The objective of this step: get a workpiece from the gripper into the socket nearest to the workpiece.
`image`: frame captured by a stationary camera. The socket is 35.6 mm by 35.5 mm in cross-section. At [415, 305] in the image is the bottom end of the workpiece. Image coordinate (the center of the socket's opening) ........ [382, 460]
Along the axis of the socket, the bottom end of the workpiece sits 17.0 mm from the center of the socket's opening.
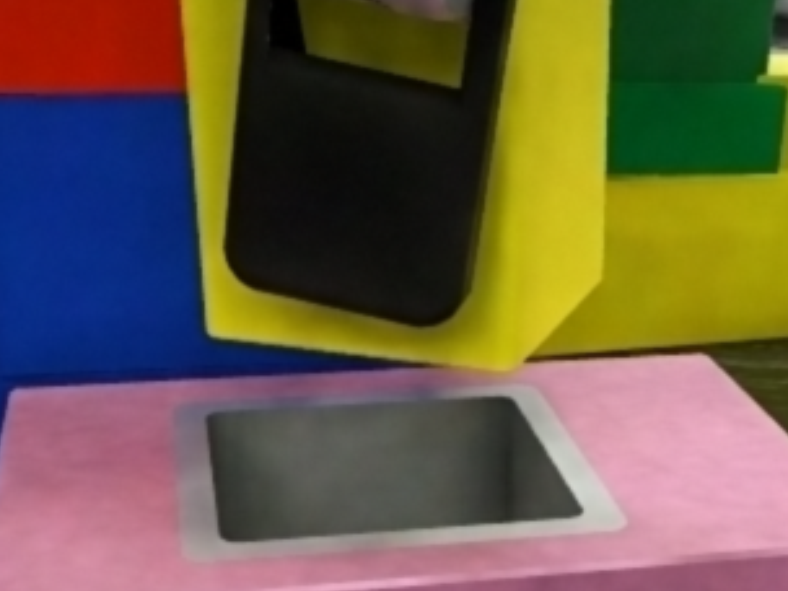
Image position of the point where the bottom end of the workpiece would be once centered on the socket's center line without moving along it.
[380, 306]

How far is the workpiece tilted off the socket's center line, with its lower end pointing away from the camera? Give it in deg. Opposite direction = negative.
1

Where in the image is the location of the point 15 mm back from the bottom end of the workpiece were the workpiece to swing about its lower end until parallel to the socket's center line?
[414, 158]

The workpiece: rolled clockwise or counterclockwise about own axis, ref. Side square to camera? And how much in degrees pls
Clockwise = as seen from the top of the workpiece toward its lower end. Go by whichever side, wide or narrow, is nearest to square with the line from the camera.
22° clockwise

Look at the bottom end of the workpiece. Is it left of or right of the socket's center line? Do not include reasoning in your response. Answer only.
right

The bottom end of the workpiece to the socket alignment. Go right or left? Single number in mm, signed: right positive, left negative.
-3.5

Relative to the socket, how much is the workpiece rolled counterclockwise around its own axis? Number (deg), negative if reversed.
-31

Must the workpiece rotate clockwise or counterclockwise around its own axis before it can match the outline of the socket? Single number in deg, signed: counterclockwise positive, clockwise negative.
31

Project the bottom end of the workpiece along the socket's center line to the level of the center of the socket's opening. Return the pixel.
[416, 459]

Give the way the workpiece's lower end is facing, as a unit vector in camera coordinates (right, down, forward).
[-0.01, 0.91, 0.42]
